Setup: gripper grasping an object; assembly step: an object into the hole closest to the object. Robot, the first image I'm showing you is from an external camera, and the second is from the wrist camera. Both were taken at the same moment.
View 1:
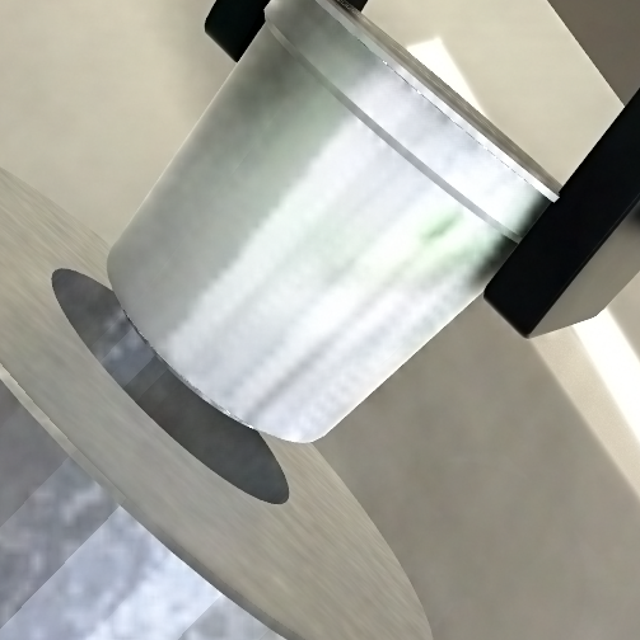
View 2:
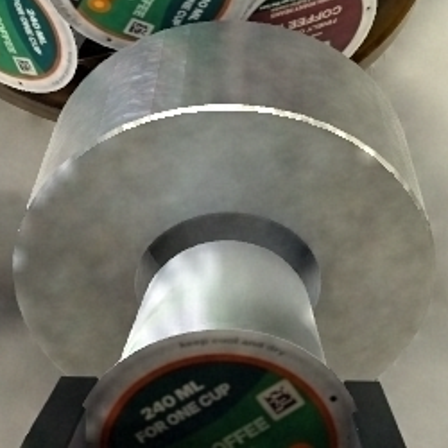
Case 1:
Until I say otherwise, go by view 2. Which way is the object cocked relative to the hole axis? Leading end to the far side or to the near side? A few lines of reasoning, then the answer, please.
Leading end at (227, 309)
30 mm back along its center line: (222, 399)
If it were straight, that would be at (224, 419)
The difference has a component of 18.8 px to the near side
At about 3.7 px/mm, that's 18.8 / 3.7 = 5.1 mm
Its tail end leans asin(5.1 / 30) = 10° that way, so its leading end points to the far side
Answer: Far side

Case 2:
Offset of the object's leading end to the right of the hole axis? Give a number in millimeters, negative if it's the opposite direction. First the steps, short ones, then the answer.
Leading end at (227, 309), hole at (228, 286)
Gap along the axis ≈ 6.3 mm
Pushed straight in, it lands at (227, 289)
Its miss has a component of 0.9 px left
Scale that way ≈ 4.48 px/mm
Offset = 0.9 / 4.48 = 0.2 mm
Answer: -0.2

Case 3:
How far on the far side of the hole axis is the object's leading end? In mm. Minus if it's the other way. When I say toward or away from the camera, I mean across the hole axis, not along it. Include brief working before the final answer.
View 2: leading end at (227, 309), hole at (228, 286)
View 1: leading end at (210, 348), hole at (172, 381)
Let g be the gap along the axis, d the offset away from view 2's camera, and s the offset to the right in view 2
s ≈ -0.2 mm
In view 2 it looks 4.8 mm out along the axis: 0.66 g + 0.75 d = 4.8
In view 1 it looks 6.3 mm out along the axis: 0.98 g + 0.2 d + 0.08 s = 6.3
Solving: g = 6.3 mm, d = 0.9 mm
Answer: 0.9

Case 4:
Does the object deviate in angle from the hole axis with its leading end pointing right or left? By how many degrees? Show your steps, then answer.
Leading end at (227, 309)
30 mm back along its center line: (222, 399)
If it were straight, that would be at (224, 419)
The difference has a component of 2.1 px left
At about 5.32 px/mm, that's 2.1 / 5.32 = 0.4 mm
Its tail end leans asin(0.4 / 30) = 1° that way, so its leading end points right
Answer: Right, 1 deg
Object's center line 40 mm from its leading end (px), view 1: (415, 112)
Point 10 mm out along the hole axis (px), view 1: (227, 326)
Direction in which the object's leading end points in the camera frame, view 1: [-0.64, 0.75, 0.18]
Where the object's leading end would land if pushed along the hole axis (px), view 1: (176, 383)

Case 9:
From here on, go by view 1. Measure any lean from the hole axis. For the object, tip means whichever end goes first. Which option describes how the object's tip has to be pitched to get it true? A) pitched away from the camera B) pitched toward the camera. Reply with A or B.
B

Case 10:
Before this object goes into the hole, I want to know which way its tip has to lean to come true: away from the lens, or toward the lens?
Toward the lens
